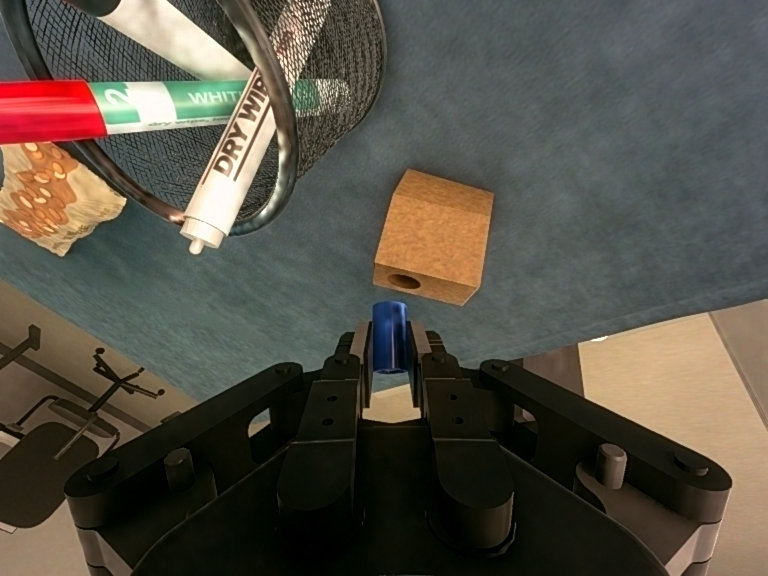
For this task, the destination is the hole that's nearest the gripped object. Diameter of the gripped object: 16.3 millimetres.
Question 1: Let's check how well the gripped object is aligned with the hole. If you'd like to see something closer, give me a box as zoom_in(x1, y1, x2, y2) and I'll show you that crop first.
zoom_in(290, 210, 470, 390)
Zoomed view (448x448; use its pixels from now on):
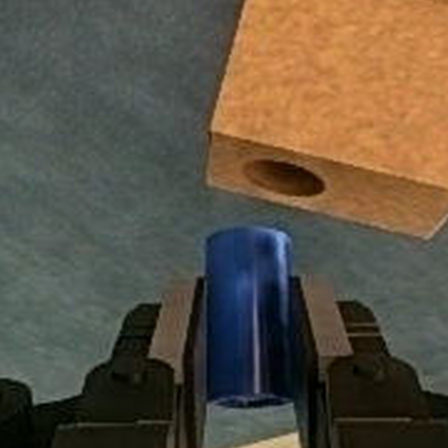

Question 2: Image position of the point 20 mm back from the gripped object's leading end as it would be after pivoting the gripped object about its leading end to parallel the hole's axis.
(221, 342)

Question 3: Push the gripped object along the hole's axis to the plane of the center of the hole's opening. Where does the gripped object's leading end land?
(265, 163)

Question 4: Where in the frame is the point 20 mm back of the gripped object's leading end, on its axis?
(249, 345)

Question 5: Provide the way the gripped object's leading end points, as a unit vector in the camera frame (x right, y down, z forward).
[-0.02, -0.93, 0.36]

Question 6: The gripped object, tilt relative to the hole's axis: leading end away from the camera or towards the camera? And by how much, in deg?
1° away

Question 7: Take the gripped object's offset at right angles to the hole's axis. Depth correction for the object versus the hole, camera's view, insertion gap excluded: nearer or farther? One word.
farther

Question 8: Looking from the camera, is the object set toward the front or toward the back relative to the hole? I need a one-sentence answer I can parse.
It is set toward the front.

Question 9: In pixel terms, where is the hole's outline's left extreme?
(240, 168)

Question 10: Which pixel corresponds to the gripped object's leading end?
(246, 240)

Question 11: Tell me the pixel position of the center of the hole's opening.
(282, 179)

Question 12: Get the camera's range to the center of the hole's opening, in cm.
17.1 cm

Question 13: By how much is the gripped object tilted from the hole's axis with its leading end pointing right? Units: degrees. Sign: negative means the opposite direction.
-15
